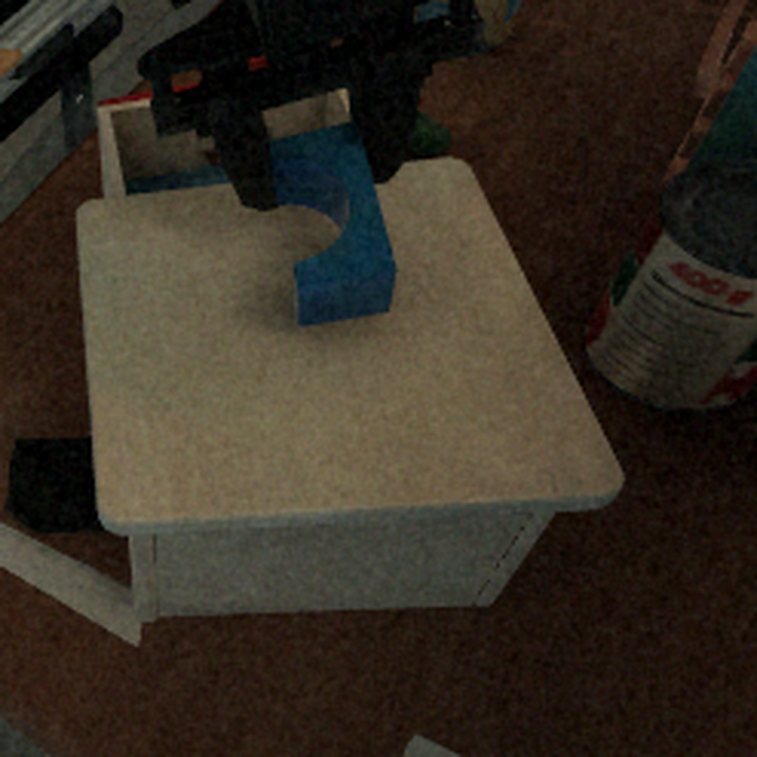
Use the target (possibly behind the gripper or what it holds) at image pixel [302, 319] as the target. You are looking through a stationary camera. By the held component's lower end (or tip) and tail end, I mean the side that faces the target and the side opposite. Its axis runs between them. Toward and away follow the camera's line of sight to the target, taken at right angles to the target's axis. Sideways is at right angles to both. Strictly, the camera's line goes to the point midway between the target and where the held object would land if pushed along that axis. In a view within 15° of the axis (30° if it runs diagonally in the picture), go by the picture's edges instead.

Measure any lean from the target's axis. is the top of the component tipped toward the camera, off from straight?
yes

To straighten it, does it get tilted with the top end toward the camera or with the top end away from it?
Top away

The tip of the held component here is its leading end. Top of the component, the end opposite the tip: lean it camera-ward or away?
Away

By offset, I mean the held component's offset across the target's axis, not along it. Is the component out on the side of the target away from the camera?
Yes

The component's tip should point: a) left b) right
a

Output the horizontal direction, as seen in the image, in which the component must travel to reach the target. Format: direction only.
left

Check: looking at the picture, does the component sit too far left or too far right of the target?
Too far right
